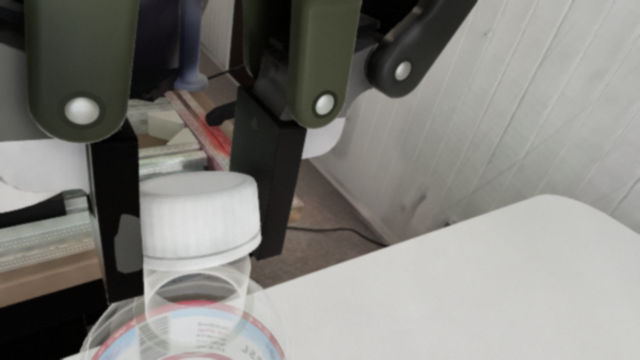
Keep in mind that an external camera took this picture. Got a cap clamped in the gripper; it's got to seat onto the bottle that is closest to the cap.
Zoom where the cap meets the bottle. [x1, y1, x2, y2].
[50, 80, 330, 360]
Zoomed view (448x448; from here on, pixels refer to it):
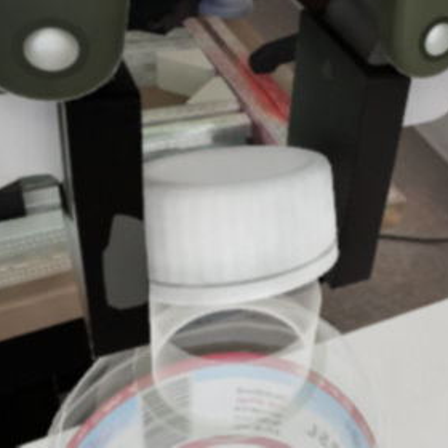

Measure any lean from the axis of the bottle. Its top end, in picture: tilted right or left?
left

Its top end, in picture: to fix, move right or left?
right

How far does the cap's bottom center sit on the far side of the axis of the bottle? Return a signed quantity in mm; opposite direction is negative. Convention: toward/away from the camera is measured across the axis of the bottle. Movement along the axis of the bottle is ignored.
-0.5

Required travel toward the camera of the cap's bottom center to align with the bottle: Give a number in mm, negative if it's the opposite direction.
-0.5

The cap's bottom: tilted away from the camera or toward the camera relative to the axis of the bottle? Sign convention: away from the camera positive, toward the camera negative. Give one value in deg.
-23

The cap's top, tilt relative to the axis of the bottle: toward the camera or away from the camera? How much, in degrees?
Away, 23 degrees
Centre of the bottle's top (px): (234, 351)
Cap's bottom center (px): (238, 261)
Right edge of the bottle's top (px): (327, 348)
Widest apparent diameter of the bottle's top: 195 px
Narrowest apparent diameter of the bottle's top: 151 px
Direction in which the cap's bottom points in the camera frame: [0.03, 0.97, 0.23]
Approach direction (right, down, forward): [-0.21, 0.81, 0.54]
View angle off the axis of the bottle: 38 degrees
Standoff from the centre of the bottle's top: 20.7 mm
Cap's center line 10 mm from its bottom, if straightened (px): (241, 207)
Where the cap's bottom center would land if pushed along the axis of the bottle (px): (232, 354)
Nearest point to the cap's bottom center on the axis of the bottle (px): (240, 258)
